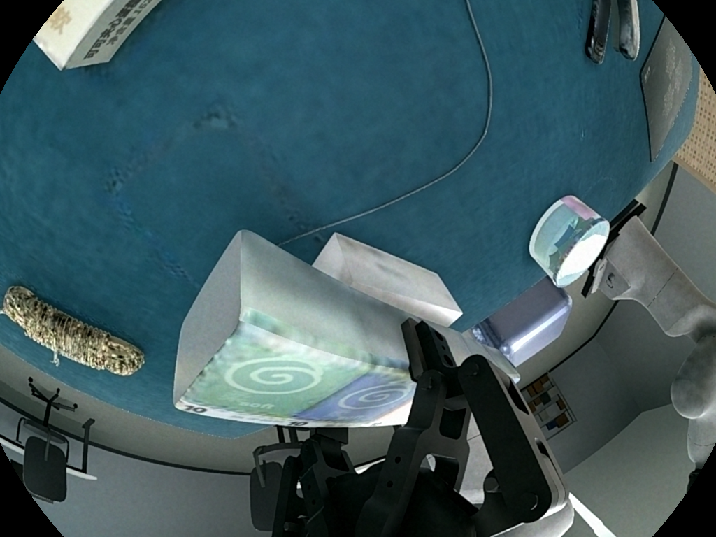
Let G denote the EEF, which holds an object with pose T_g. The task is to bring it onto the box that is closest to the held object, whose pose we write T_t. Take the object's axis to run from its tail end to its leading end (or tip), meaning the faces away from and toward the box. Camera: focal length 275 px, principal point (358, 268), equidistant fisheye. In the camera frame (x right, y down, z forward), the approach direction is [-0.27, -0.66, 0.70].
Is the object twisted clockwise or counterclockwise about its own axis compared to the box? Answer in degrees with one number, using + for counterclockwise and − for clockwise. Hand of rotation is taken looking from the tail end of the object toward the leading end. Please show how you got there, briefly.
Across its leading end, its midline runs from (365, 372) to (439, 318)
Matched to the box, that would run from (370, 372) to (434, 317)
So it's rolled about 9° clockwise
Answer: -9
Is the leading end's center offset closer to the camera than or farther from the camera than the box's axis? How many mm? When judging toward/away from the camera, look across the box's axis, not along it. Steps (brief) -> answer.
Leading end at (400, 348), box at (395, 325)
Gap along the axis ≈ 26.6 mm
Pushed straight on, it lands at (387, 319)
Its miss has a component of 8.5 px closer to the camera
Scale that way ≈ 0.65 px/mm
Offset = 8.5 / 0.65 = 13.1 mm
Answer: 13.1 mm closer
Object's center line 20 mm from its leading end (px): (410, 372)
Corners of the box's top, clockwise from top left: (353, 281), (463, 313), (421, 351), (308, 337)
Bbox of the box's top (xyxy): [308, 281, 463, 351]
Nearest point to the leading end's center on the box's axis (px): (408, 352)
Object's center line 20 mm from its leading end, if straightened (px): (410, 372)
